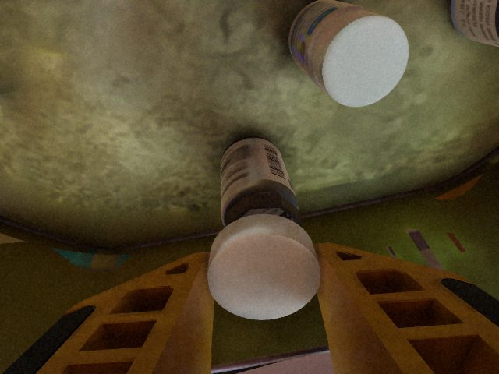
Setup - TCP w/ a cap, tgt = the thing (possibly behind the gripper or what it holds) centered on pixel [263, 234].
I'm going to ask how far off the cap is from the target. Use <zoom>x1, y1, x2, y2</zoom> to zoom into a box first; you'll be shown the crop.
<zoom>200, 180, 360, 340</zoom>
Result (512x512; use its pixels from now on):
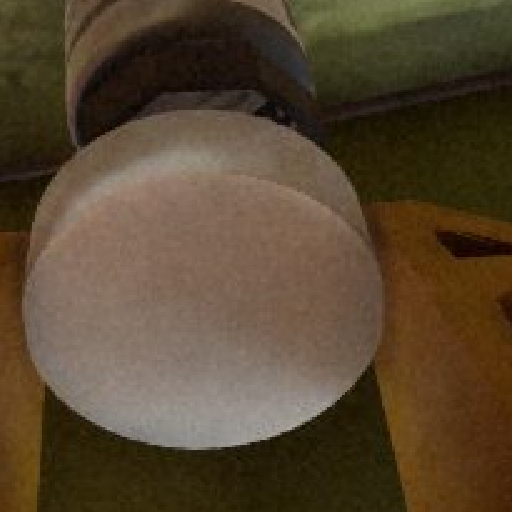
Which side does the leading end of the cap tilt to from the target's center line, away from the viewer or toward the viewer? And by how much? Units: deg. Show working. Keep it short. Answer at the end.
Leading end at [198, 247]
10 mm back along its center line: [203, 320]
If it were straight, that would be at [210, 329]
The difference has a component of 9.6 px toward the viewer
At about 7.11 px/mm, that's 9.6 / 7.11 = 1.4 mm
Its rear end leans asin(1.4 / 10) = 8° that way, so its leading end points away from the viewer
Final answer: 8 degrees away
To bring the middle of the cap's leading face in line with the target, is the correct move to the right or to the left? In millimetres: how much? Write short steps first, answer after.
Leading end at [198, 247], target at [203, 173]
Gap along the axis ≈ 11.4 mm
Pushed straight on, it lands at [185, 169]
Its miss has a component of 17.1 px to the left
Scale that way ≈ 9.16 px/mm
Offset = 17.1 / 9.16 = 1.9 mm
Final answer: 1.9 mm right
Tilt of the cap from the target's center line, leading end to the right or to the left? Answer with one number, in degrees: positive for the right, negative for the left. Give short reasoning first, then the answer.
Leading end at [198, 247]
10 mm back along its center line: [203, 320]
If it were straight, that would be at [210, 329]
The difference has a component of 5.8 px to the left
At about 10.99 px/mm, that's 5.8 / 10.99 = 0.5 mm
Its rear end leans asin(0.5 / 10) = 3° that way, so its leading end points to the right
Final answer: 3
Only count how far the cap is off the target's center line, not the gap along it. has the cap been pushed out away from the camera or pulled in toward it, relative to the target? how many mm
pulled in toward the camera, 1.0 mm
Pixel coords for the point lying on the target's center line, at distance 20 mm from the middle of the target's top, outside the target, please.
[230, 321]
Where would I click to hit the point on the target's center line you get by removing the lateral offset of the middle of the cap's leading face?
[217, 251]
